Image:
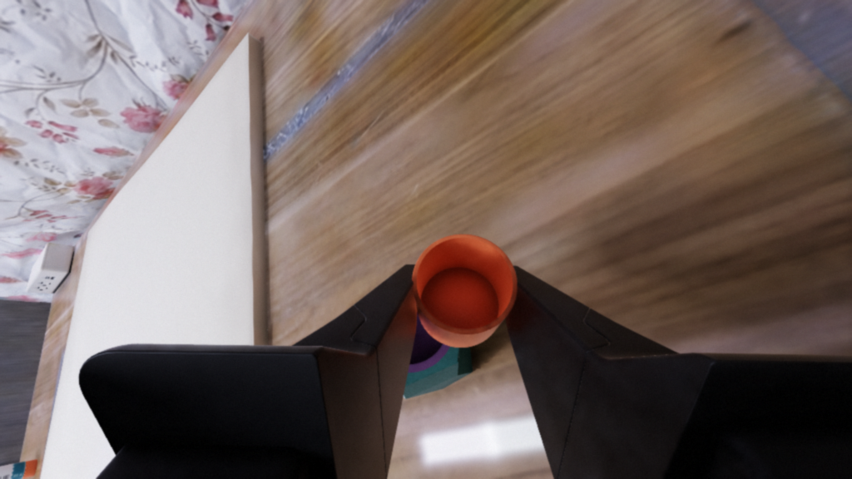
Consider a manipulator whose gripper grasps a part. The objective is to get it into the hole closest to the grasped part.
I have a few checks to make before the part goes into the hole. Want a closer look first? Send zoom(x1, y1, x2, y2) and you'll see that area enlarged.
zoom(310, 139, 650, 479)
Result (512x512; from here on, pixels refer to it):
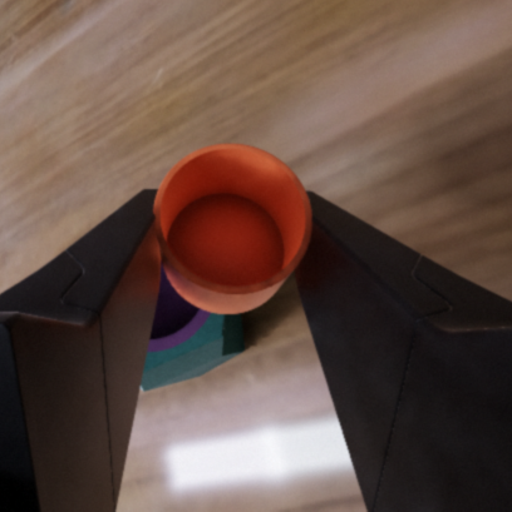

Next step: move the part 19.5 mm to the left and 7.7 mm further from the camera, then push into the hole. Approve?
No. Swing the part's back end 9° further from the camera, pivoting on its leading end. Then make that move, and guide it straight in.
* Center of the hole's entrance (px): (150, 282)
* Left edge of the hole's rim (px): (94, 288)
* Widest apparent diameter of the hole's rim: 112 px
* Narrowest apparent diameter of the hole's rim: 106 px
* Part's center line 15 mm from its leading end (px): (228, 229)
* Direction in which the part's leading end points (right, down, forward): [0.03, 0.44, 0.90]
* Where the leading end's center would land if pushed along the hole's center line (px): (221, 300)
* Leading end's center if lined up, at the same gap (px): (136, 228)
